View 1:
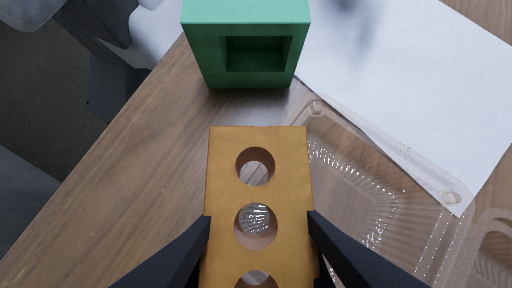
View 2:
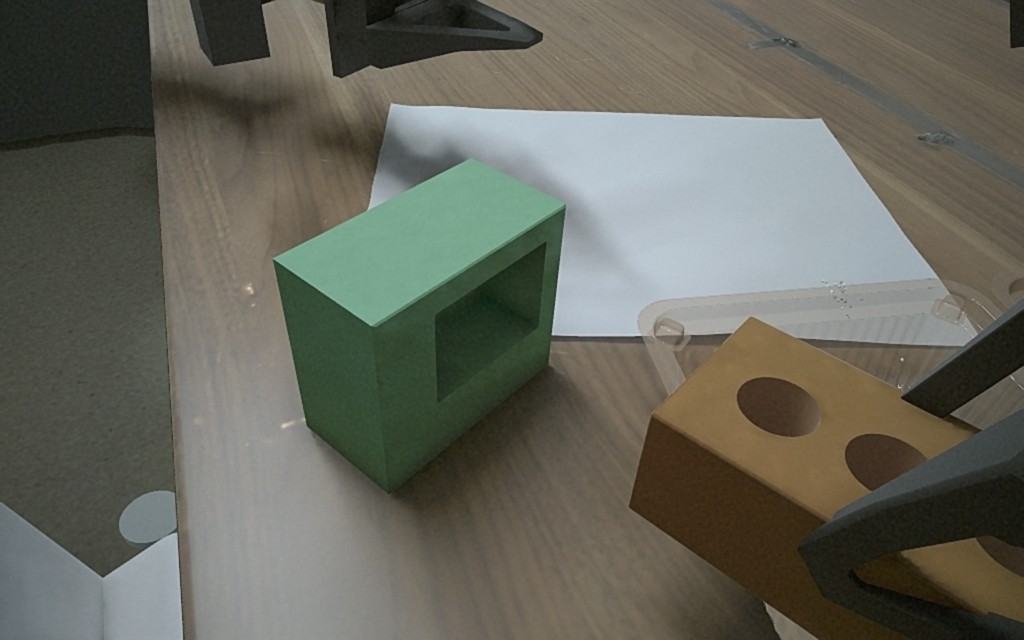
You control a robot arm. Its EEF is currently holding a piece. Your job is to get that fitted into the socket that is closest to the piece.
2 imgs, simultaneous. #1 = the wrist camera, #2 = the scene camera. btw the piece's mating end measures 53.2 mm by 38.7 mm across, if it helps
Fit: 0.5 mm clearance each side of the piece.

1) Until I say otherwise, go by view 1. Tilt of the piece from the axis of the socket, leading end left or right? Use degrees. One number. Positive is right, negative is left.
0
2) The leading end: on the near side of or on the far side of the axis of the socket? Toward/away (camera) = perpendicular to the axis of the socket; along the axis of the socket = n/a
Near side
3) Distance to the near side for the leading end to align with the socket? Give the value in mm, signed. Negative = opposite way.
-13
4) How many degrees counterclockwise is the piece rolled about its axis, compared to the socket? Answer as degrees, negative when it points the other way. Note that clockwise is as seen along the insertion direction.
-1
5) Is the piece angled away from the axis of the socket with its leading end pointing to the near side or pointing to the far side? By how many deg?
1° to the far side
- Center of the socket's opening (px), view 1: (255, 56)
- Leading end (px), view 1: (256, 136)
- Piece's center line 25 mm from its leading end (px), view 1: (257, 175)
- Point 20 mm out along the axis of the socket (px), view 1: (255, 76)
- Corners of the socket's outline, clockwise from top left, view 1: (218, 35), (293, 35), (284, 71), (226, 72)
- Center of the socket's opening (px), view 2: (492, 321)
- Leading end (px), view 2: (689, 409)
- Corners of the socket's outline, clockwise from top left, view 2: (434, 315), (546, 241), (538, 326), (437, 404)
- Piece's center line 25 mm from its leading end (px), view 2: (770, 457)
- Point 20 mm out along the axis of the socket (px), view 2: (537, 349)
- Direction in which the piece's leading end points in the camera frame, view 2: [-0.75, -0.45, 0.48]
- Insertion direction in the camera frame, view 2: [-0.76, -0.46, 0.47]
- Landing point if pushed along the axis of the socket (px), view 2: (492, 293)
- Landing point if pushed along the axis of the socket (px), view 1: (255, 43)
